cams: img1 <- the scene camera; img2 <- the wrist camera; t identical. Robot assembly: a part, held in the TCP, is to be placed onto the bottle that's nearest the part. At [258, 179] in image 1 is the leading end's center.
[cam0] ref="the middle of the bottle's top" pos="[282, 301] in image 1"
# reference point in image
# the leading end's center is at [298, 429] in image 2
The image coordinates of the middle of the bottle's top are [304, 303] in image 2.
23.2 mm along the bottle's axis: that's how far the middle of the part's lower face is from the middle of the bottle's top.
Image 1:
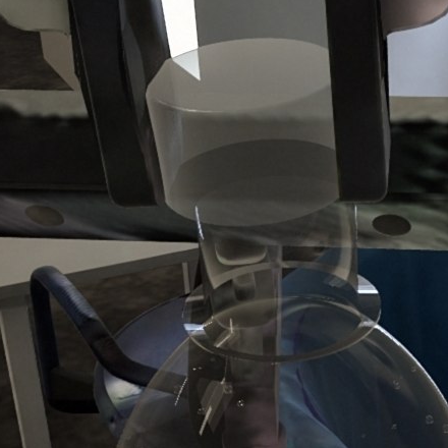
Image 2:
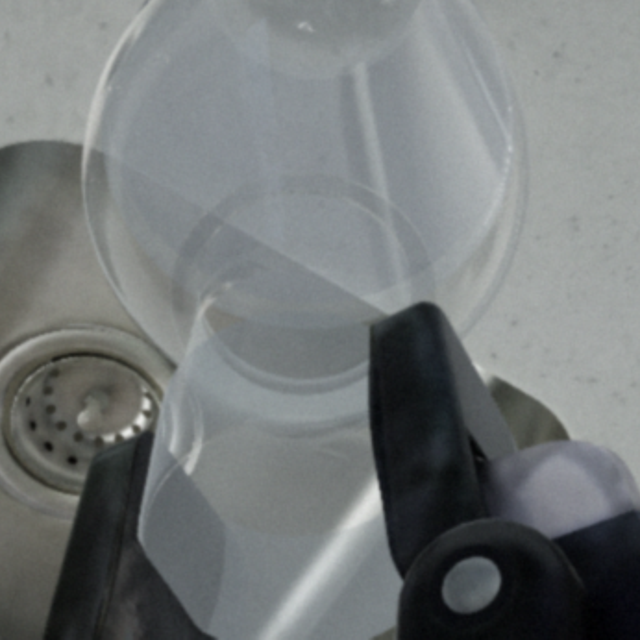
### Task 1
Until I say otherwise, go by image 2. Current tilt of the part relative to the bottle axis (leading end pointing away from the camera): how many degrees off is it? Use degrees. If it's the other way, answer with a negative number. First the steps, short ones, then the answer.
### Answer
Leading end at [298, 429]
10 mm back along its center line: [297, 490]
If it were straight, that would be at [296, 482]
The difference has a component of 8.9 px away from the camera
At about 8.61 px/mm, that's 8.9 / 8.61 = 1.0 mm
Its rear end leans asin(1.0 / 10) = 6° that way, so its leading end points toward the camera
Answer: -6
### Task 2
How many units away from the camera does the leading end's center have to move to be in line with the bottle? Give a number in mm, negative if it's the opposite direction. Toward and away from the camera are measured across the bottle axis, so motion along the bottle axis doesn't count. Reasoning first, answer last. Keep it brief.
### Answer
Image 2: leading end at [298, 429], bottle at [304, 303]
Image 1: leading end at [258, 179], bottle at [282, 301]
Let g be the gap along the axis, d the offset away from image 2's camera, and s the offset to the right in image 2
s ≈ -0.1 mm
In image 2 it looks 13.4 mm out along the axis: 0.43 g + 0.9 d = 13.4
In image 1 it looks 19.2 mm out along the axis: 0.88 g - 0.36 d - 0.29 s = 19.2
Solving: g = 23.3 mm, d = 3.7 mm
Answer: -3.7
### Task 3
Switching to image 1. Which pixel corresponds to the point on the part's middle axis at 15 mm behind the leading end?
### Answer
[246, 88]
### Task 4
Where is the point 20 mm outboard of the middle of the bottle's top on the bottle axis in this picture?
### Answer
[275, 190]
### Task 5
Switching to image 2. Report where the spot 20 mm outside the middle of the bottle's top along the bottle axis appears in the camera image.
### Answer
[301, 383]
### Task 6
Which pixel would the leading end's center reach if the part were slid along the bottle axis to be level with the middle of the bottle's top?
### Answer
[302, 331]
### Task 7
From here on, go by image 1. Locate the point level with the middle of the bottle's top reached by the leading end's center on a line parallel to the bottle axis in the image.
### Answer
[267, 310]
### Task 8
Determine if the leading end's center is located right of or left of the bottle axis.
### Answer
left
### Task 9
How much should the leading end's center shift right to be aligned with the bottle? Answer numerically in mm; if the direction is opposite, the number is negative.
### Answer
2.4
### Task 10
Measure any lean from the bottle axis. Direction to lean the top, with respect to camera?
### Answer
Away from the camera.
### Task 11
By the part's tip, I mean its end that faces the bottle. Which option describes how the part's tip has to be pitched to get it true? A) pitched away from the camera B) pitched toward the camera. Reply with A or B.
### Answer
B
